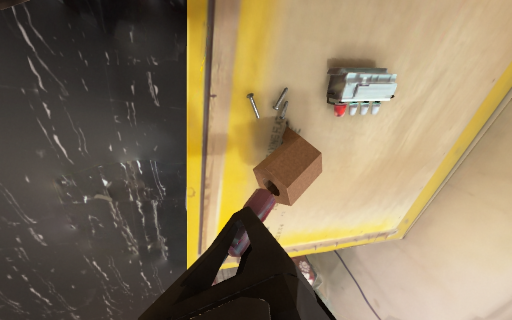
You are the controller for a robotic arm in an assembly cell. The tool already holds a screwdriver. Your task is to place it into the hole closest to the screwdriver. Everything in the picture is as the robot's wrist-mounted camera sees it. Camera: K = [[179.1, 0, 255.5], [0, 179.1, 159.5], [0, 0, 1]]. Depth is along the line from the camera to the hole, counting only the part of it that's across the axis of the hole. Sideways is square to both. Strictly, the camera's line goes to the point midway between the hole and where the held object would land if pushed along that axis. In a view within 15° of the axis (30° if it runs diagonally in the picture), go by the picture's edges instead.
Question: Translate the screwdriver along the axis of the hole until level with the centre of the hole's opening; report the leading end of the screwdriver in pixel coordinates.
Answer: (274, 186)
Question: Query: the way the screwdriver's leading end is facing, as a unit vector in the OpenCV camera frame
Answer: [0.54, -0.61, 0.57]
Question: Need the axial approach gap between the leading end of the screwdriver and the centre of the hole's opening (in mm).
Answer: 9.4 mm
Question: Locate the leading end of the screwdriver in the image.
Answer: (267, 193)
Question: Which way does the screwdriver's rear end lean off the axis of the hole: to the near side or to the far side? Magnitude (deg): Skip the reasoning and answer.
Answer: Near side, 10°
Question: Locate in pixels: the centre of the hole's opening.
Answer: (270, 187)
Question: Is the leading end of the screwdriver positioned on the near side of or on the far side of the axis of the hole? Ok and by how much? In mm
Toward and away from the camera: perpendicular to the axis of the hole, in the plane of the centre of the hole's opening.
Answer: Can't tell exactly from this view: probably between 16.0 mm to the near side and 5.0 mm to the near side. I'd look again from closer, or from another side.
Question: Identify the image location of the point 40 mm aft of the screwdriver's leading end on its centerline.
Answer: (240, 232)
